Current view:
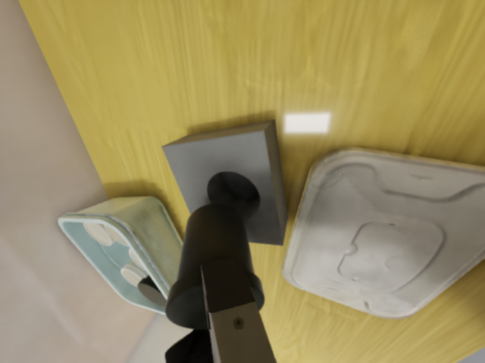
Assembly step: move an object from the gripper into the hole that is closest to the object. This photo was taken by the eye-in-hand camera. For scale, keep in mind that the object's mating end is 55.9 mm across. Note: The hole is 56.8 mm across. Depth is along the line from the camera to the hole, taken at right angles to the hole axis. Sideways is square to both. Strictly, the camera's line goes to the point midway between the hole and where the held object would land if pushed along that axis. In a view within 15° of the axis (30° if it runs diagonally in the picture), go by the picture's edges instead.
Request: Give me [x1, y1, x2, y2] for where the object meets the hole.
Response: [150, 120, 310, 280]
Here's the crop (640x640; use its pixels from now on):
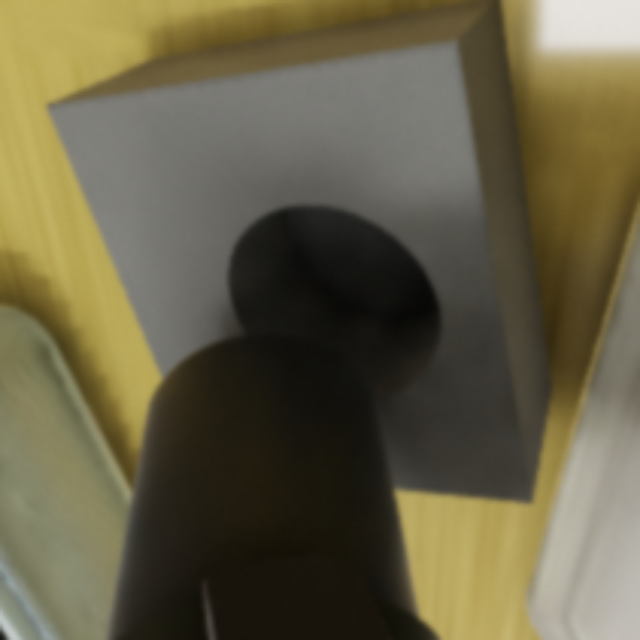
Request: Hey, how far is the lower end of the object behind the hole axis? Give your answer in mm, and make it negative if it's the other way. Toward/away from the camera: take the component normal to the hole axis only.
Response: +24.6
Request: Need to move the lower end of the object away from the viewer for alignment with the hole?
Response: No
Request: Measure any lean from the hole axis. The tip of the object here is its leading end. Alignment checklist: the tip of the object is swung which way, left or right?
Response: left
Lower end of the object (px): (265, 416)
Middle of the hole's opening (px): (330, 308)
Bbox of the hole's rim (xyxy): [228, 205, 441, 398]
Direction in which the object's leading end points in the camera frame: [-0.13, -0.53, 0.84]
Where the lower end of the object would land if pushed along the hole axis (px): (296, 369)
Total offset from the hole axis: 24.6 mm
